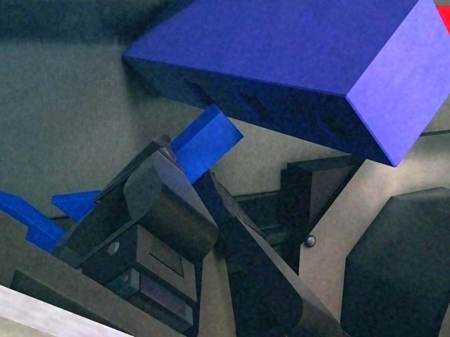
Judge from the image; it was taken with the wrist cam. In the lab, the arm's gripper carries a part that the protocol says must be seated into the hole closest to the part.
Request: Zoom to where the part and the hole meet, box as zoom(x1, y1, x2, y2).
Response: zoom(150, 60, 320, 230)
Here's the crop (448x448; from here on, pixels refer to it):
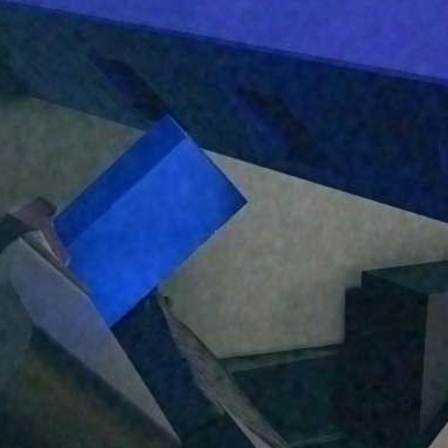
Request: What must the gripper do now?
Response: Swing the part's back end 9 degrees right and 15 degrees toward the camera, pivoting on its leading end. Twist it 7 degrees clockwise, as seen from its back end. Move the part 6 mm right. Then push it straight in.
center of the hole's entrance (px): [281, 129]
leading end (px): [207, 156]
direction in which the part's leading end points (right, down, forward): [0.74, -0.67, -0.09]
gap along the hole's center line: 10 mm
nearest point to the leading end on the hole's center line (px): [239, 182]
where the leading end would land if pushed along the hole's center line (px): [249, 104]
